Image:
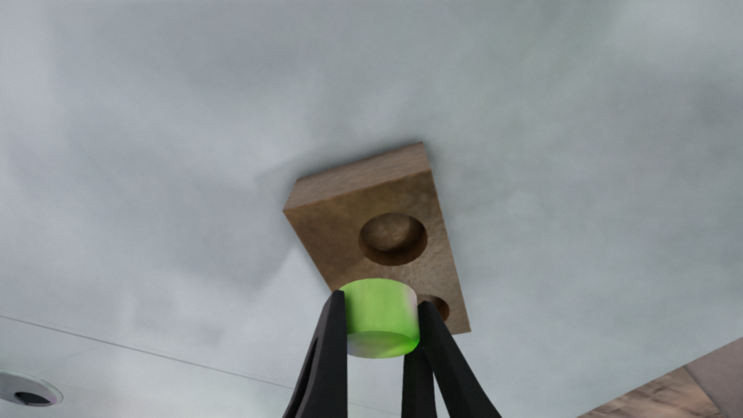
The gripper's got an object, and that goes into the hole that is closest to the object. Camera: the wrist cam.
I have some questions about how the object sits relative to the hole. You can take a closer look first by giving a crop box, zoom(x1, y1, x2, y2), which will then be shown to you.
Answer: zoom(280, 190, 470, 380)
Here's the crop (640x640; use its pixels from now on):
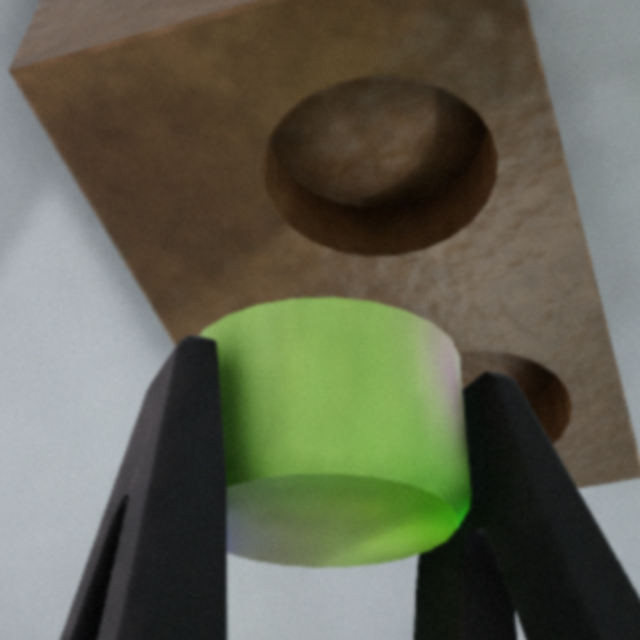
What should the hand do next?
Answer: Swing the object's tail end 13 deg towards the camera, pivoting on its leading end. Shift the object 7.5 mm right and 4.3 mm towards the camera. Then guide it straight in.
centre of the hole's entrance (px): [379, 172]
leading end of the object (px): [323, 366]
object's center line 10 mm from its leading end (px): [323, 455]
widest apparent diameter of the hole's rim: 236 px
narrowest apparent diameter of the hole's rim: 180 px
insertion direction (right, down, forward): [0.02, -0.56, 0.83]
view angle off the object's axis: 64 deg
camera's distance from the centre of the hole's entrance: 13.5 cm
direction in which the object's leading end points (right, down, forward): [0.01, -0.73, 0.68]
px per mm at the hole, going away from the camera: 5.8
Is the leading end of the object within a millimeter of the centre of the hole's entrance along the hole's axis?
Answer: no
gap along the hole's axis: 28.1 mm
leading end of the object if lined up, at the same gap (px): [390, 339]
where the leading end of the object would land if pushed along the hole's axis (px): [324, 198]
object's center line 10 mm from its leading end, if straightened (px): [322, 444]
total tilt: 13 deg
